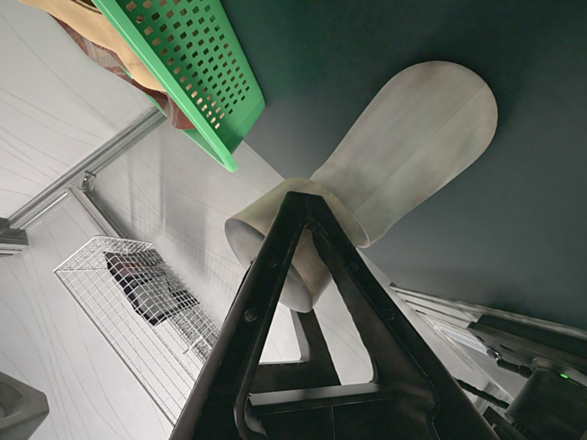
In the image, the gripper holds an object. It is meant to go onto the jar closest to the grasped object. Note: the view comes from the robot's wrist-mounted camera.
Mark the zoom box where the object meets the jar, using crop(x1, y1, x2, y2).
crop(230, 100, 410, 280)
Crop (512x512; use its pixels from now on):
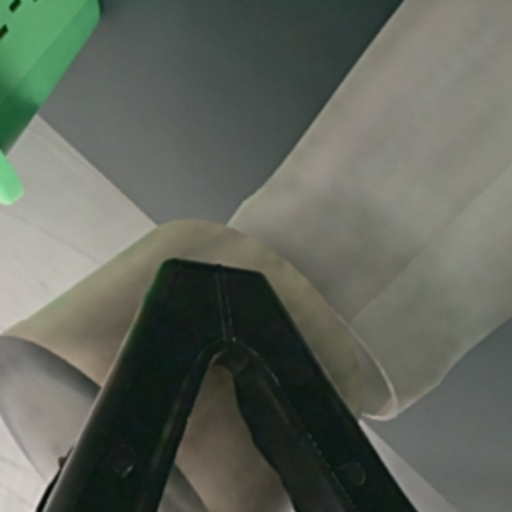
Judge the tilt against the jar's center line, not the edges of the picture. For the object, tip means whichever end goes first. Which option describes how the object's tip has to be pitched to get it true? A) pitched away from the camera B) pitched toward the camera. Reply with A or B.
B
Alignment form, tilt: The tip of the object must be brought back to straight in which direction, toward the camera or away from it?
The tip must be brought back 23.1° toward the camera.
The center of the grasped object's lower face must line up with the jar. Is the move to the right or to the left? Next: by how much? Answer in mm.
Right, 6.3 mm
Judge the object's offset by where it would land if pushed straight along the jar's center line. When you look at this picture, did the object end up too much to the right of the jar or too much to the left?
left
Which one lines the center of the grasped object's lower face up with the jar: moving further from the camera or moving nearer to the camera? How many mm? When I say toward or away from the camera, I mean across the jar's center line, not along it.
Further, 5.6 mm
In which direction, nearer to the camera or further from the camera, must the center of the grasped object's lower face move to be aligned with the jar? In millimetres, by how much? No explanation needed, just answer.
Further, 5.6 mm
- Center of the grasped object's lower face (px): [234, 346]
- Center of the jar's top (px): [296, 333]
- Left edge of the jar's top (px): [208, 248]
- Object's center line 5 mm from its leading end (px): [216, 363]
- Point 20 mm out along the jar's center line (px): [222, 408]
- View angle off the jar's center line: 73.8 deg
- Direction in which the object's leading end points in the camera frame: [0.64, -0.57, 0.51]
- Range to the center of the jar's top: 11.5 cm
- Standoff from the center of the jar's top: 11.3 mm
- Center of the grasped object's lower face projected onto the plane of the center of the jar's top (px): [277, 303]
